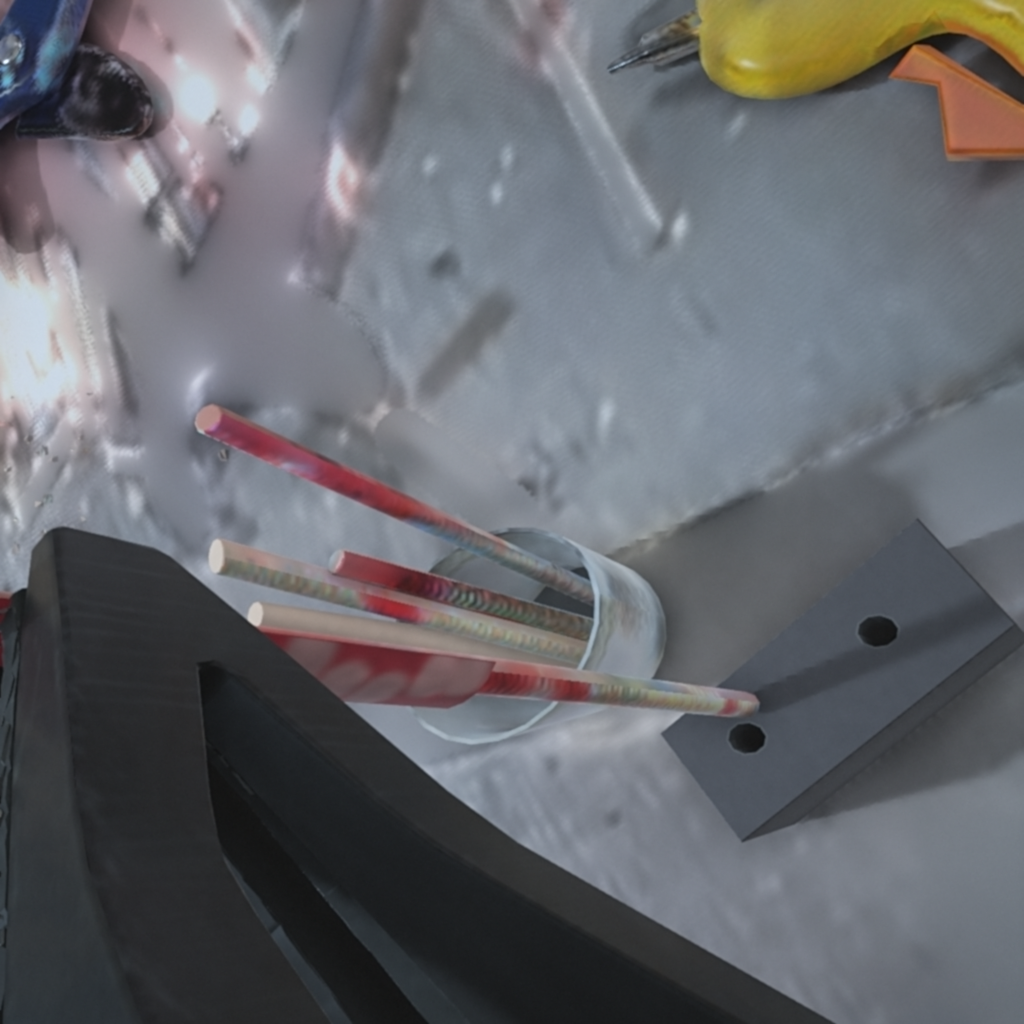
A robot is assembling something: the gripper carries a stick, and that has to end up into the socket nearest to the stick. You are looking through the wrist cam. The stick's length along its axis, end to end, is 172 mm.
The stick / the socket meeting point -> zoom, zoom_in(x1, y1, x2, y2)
zoom_in(650, 640, 810, 800)
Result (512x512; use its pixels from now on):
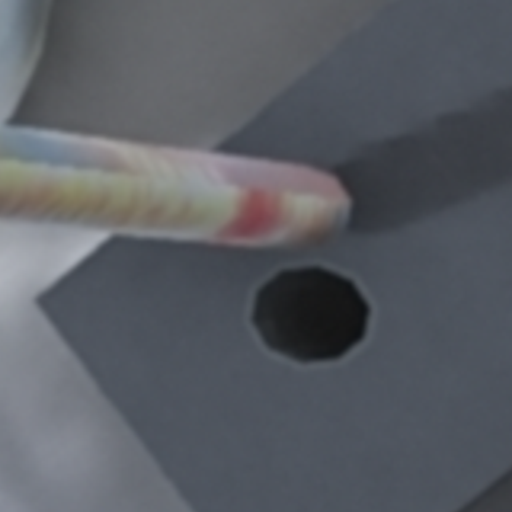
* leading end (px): [305, 208]
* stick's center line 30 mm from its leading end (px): [74, 182]
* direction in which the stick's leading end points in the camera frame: [0.53, 0.17, 0.83]
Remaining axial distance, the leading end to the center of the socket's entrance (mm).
Can't tell exactly from nearly end-on: roughly 0 to 21 mm. A side view would settle it.
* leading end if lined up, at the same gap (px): [297, 315]
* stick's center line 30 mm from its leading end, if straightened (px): [144, 201]
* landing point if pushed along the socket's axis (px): [318, 208]
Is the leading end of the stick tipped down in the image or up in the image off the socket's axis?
down
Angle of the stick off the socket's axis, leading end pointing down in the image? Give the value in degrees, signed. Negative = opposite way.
+2
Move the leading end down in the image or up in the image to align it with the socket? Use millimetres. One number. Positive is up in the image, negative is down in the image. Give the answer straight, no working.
-5.7
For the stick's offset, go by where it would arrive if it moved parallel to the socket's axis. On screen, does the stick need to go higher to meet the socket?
No
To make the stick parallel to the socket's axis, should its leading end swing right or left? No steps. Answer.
left
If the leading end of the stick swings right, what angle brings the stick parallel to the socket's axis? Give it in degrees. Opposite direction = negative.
-7
